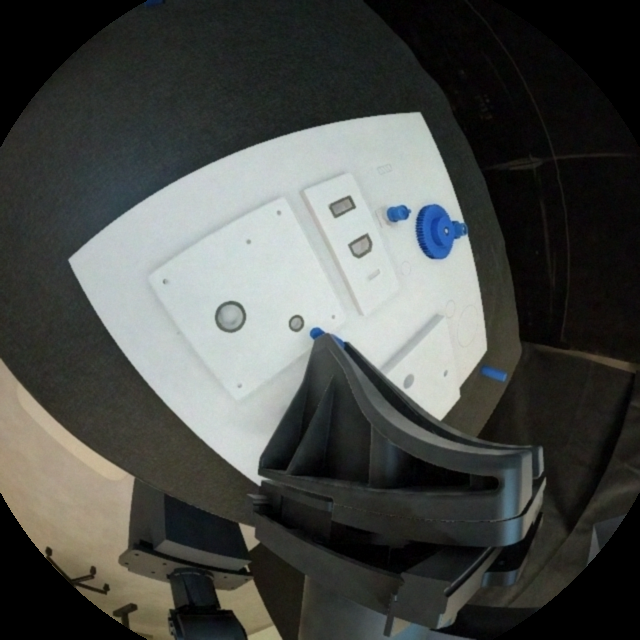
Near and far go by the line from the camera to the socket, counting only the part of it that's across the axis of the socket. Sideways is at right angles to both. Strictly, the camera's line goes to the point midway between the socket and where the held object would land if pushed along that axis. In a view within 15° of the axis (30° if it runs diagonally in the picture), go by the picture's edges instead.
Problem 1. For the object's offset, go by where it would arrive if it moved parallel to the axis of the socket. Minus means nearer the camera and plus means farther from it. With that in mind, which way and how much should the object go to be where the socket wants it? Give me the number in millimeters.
-3 mm
